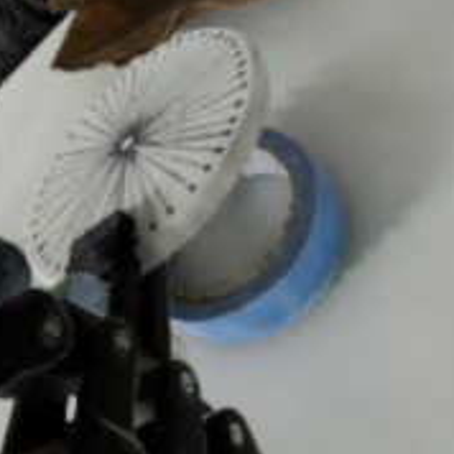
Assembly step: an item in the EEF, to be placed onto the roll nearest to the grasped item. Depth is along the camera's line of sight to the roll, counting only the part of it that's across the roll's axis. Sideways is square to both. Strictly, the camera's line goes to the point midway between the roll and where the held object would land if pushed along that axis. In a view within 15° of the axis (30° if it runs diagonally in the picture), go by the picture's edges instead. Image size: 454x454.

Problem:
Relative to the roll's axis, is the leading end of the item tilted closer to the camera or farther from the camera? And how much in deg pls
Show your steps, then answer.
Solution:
If it were straight, the item would be seen about 55° from end-on
It's seen about 62° from end-on
Its tail end leans 62 - 55 = 7° farther from the camera, so its leading end points closer to the camera
Answer: 7 deg closer
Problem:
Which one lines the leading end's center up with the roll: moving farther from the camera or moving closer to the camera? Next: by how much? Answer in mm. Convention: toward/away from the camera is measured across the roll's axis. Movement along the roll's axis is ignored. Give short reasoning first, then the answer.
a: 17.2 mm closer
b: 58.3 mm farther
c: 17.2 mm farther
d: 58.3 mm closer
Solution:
Leading end at (141, 157), roll at (212, 215)
Gap along the axis ≈ 60.6 mm
Pushed straight on, it lands at (235, 234)
Its miss has a component of 29.6 px closer to the camera
Scale that way ≈ 1.72 px/mm
Offset = 29.6 / 1.72 = 17.2 mm
Answer: c
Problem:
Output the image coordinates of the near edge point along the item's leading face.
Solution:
(214, 217)
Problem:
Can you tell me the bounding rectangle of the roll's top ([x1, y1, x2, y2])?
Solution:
[129, 125, 315, 321]
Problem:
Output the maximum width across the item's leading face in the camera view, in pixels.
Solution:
312
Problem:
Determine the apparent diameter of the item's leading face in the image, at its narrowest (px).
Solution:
150
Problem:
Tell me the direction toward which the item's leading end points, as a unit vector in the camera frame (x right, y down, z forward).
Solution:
[0.67, 0.56, 0.49]
